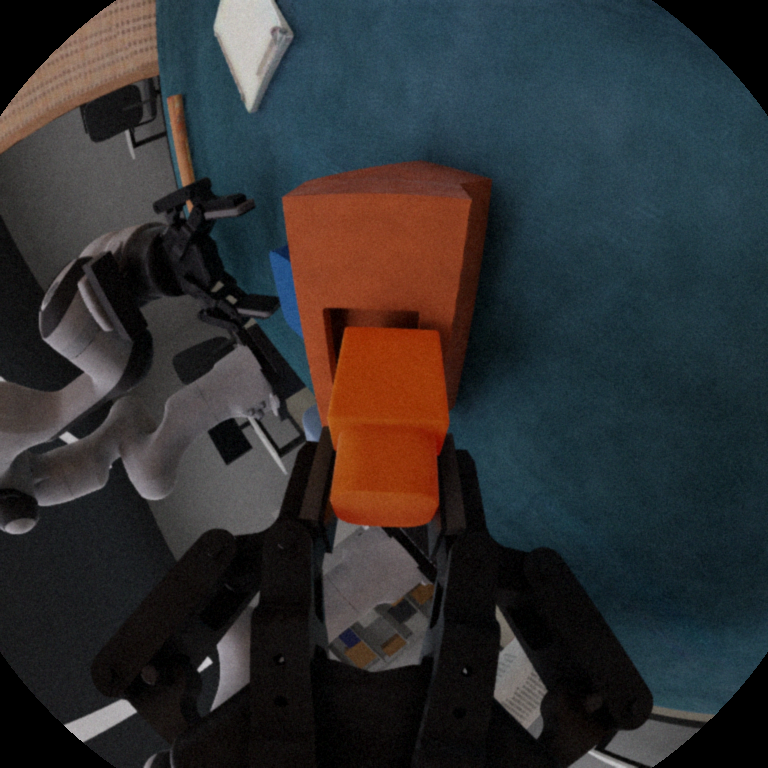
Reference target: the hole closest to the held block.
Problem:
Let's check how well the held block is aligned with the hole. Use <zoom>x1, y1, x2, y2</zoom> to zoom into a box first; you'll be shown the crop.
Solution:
<zoom>220, 300, 550, 630</zoom>
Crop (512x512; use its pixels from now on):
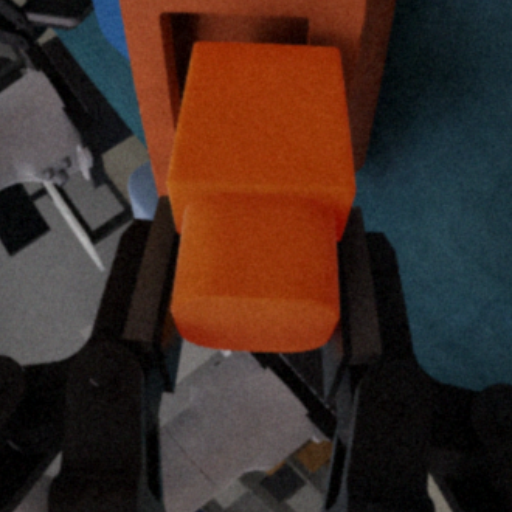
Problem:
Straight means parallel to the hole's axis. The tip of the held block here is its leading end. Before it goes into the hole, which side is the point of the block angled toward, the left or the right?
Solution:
It's angled toward the left.
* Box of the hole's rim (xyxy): [158, 12, 312, 197]
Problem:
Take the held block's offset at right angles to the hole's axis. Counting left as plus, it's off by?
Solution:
-7.4 mm
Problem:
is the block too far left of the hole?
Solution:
no
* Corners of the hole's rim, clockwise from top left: (158, 12), (312, 17), (293, 197), (183, 191)
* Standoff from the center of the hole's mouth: 4.4 mm
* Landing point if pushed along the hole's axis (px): (263, 127)
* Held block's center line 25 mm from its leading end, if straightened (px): (256, 217)
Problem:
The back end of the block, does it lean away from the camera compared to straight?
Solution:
Yes
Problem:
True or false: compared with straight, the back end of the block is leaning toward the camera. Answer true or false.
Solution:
false
